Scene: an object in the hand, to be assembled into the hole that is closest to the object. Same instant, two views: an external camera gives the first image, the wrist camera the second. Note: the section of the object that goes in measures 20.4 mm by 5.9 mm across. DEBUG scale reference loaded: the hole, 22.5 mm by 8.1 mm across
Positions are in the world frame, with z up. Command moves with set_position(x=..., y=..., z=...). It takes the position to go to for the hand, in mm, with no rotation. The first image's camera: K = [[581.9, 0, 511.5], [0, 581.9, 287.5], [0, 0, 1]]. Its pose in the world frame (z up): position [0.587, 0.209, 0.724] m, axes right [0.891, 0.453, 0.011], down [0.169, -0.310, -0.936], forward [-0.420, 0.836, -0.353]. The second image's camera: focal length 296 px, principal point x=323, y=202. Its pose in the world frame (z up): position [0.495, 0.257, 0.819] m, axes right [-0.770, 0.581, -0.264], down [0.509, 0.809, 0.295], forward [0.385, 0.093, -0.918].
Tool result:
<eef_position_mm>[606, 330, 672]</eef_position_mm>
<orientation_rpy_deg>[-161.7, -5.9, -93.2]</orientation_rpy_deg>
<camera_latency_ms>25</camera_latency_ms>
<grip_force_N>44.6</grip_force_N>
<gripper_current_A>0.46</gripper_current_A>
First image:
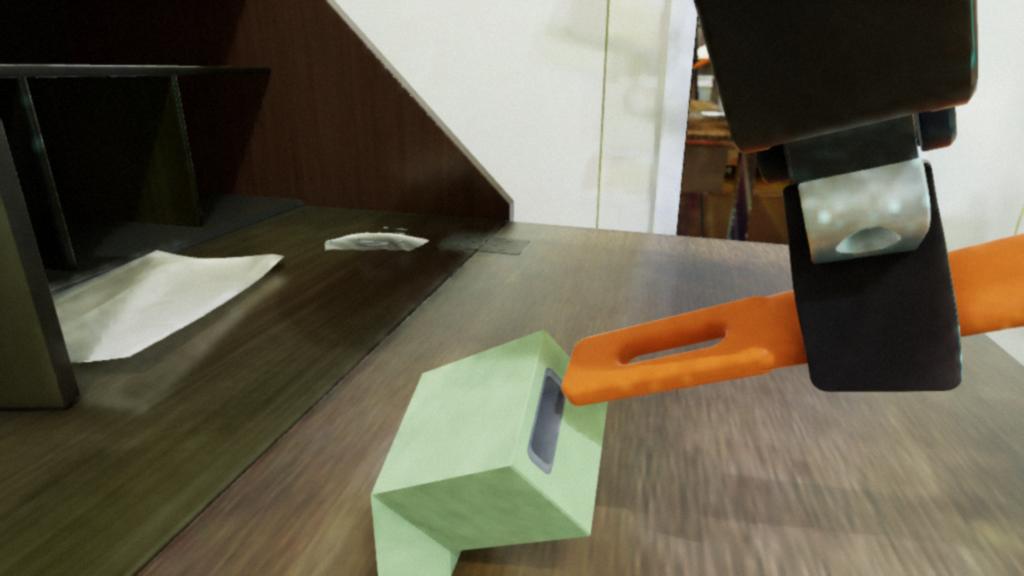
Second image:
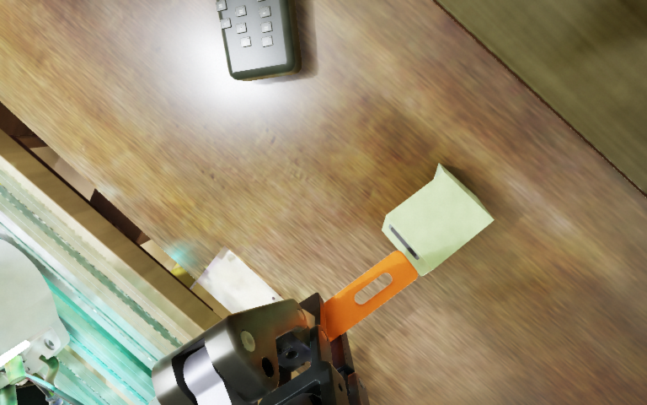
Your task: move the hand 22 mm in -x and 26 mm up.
set_position(x=584, y=330, z=698)
